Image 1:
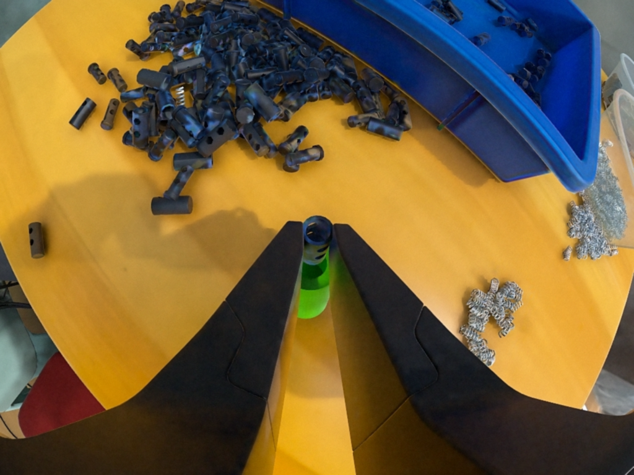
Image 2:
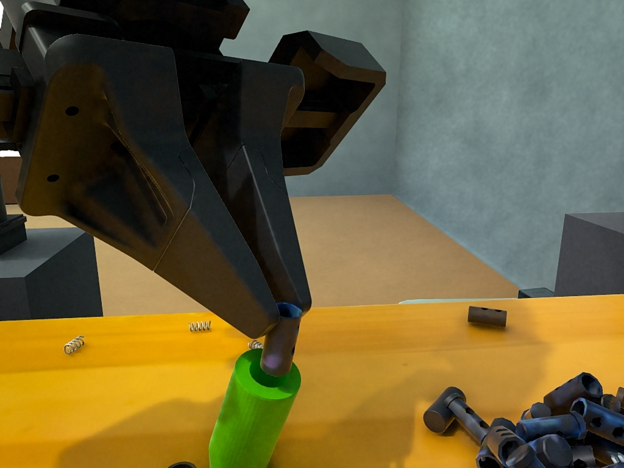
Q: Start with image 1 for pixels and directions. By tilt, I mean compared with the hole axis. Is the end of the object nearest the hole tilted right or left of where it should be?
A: left
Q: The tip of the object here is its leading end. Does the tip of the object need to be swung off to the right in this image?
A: Yes.
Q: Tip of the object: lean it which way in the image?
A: Right
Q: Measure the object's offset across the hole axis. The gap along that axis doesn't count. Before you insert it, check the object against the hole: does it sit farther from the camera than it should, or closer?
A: Farther
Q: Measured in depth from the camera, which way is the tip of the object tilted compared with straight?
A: Away from the camera
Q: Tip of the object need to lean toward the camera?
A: Yes
